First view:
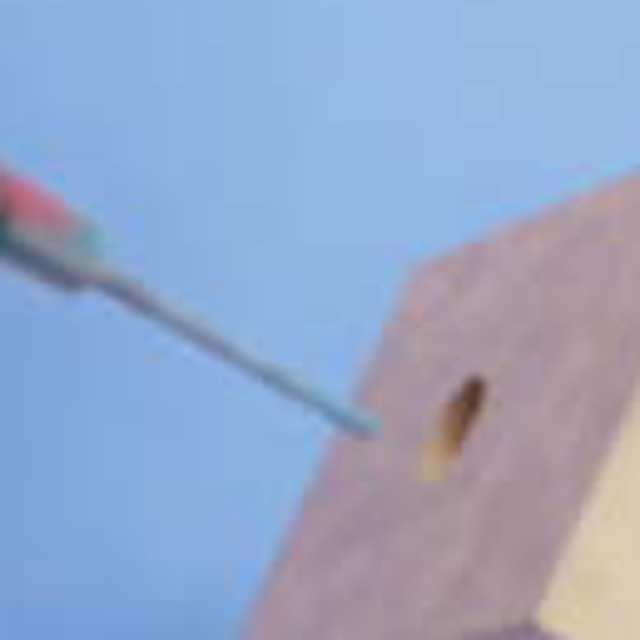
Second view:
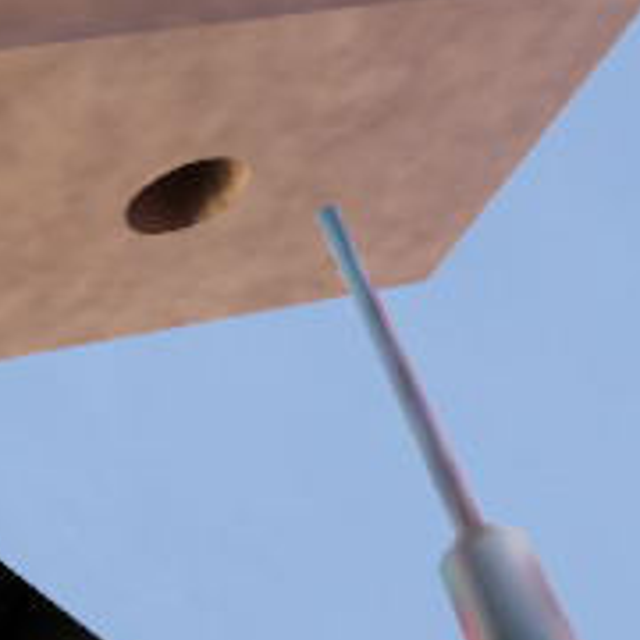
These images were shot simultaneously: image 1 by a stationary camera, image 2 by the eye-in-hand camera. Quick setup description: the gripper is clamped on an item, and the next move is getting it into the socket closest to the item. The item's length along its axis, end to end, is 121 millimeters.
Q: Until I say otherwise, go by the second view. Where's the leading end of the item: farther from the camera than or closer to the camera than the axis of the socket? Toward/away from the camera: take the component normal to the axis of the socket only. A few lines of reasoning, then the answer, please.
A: The second view: leading end at [326, 211], socket at [186, 196]
The first view: leading end at [371, 430], socket at [451, 430]
Let g be the gap along the axis, d the offset away from the second view's camera, and s the offset to the right in the second view
s ≈ 6.1 mm
In the second view it looks 3.3 mm out along the axis: 0.91 g + 0.42 d - 0.01 s = 3.3
In the first view it looks 2.4 mm across the axis (down is positive): -0.64 d + 0.76 s = 2.4
Solving: g = 2.1 mm, d = 3.5 mm
So: farther
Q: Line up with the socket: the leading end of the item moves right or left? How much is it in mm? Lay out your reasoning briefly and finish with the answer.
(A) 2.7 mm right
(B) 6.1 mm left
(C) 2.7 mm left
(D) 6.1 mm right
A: Leading end at [326, 211], socket at [186, 196]
Gap along the axis ≈ 2.1 mm
Pushed straight in, it lands at [310, 176]
Its miss has a component of 122.4 px right
Scale that way ≈ 20.0 px/mm
Offset = 122.4 / 20.0 = 6.1 mm
So: B
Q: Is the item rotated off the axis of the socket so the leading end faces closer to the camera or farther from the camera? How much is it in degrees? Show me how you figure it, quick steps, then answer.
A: If it were straight, the item would be seen about 67° from end-on
It's seen about 66° from end-on
Its back end leans 67 - 66 = 1° closer to the camera, so its leading end points farther from the camera
So: farther, 1°
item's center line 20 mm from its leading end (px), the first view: [68, 257]
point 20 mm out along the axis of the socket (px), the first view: [148, 249]
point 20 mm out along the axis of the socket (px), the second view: [336, 560]
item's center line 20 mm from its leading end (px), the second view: [486, 564]
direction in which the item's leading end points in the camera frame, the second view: [-0.37, -0.85, 0.38]
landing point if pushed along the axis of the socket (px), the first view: [401, 448]
